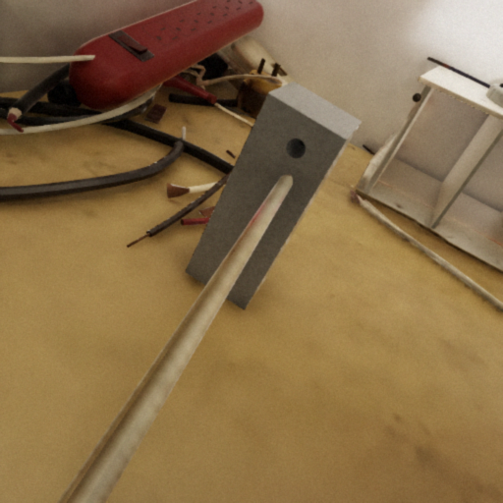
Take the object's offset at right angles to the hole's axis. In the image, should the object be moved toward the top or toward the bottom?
Top
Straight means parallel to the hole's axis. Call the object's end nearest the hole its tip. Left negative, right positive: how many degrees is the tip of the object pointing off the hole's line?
-5.8°
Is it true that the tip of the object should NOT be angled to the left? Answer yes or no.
yes
